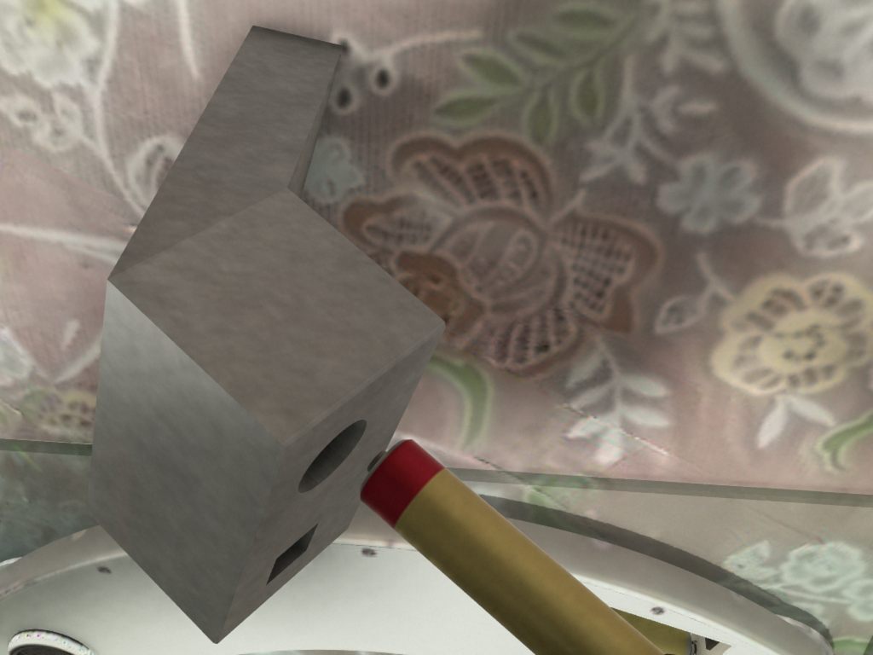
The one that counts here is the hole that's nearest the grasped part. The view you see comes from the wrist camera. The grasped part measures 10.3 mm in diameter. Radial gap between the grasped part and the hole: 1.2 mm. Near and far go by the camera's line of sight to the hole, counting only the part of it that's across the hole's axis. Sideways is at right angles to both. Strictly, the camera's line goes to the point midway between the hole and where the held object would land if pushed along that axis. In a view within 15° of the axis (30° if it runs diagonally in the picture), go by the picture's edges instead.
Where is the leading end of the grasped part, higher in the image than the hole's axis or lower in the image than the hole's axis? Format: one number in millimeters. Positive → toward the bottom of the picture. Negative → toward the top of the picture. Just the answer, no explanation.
-3.4

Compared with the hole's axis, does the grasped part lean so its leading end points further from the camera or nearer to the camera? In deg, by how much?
0 deg

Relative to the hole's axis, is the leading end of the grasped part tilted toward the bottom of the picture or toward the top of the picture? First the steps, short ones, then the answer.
Leading end at [375, 460]
30 mm back along its center line: [556, 617]
If it were straight, that would be at [552, 622]
The difference has a component of 6.8 px toward the top of the picture
At about 8.23 px/mm, that's 6.8 / 8.23 = 0.8 mm
Its rear end leans asin(0.8 / 30) = 2° that way, so its leading end points toward the bottom of the picture
=> Down

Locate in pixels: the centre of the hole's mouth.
[333, 456]

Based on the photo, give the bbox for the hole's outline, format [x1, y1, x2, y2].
[298, 419, 366, 492]

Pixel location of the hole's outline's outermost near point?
[323, 448]

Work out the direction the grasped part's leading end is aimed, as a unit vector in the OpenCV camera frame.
[-0.76, -0.61, 0.24]

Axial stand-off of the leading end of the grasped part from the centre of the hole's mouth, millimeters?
4.7 mm

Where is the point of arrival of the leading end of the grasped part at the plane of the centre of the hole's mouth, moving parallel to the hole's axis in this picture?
[350, 436]

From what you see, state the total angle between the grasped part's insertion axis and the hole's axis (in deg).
2 deg
